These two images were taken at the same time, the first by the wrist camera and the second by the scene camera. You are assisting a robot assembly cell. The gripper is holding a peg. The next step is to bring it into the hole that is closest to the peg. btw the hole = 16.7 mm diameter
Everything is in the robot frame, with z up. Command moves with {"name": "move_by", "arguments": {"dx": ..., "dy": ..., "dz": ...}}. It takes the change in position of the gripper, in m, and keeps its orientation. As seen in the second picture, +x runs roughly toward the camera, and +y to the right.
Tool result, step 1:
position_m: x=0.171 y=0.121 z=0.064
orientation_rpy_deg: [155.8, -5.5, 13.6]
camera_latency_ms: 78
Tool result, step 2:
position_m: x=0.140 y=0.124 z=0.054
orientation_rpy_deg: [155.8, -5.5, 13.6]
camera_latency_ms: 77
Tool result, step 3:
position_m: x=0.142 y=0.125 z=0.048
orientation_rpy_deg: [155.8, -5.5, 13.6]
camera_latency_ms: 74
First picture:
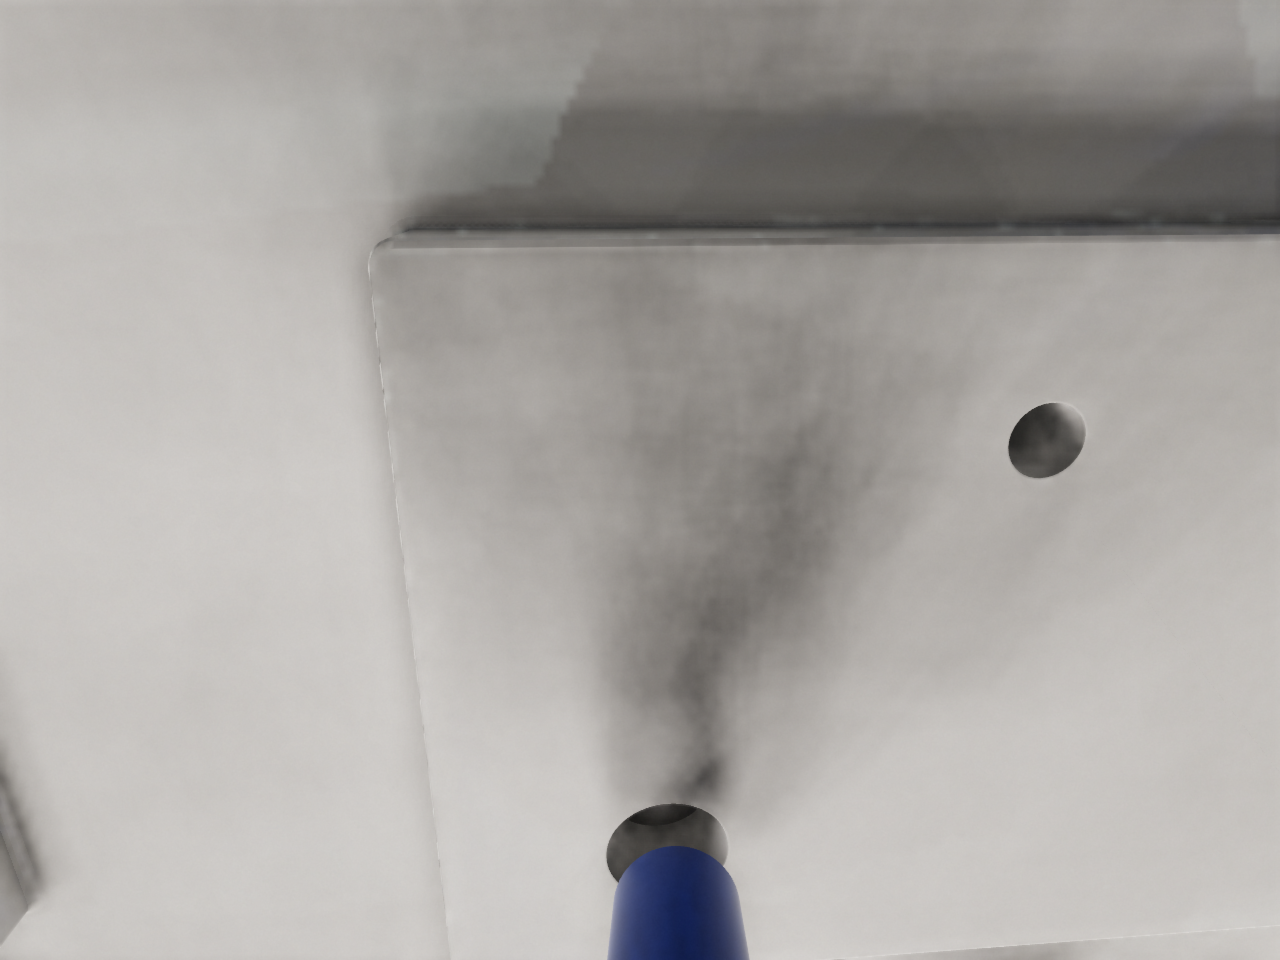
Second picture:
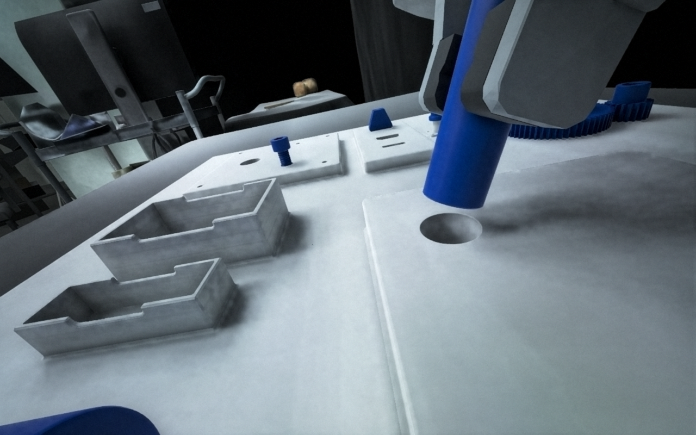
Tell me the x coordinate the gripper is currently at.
0.142

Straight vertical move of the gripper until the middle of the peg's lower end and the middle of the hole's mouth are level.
{"name": "move_by", "arguments": {"dx": 0.000, "dy": 0.000, "dz": -0.009}}

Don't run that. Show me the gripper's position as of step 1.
x=0.171 y=0.121 z=0.064

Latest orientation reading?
[155.8, -5.5, 13.6]

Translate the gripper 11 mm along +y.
{"name": "move_by", "arguments": {"dx": 0.000, "dy": 0.011, "dz": 0.000}}
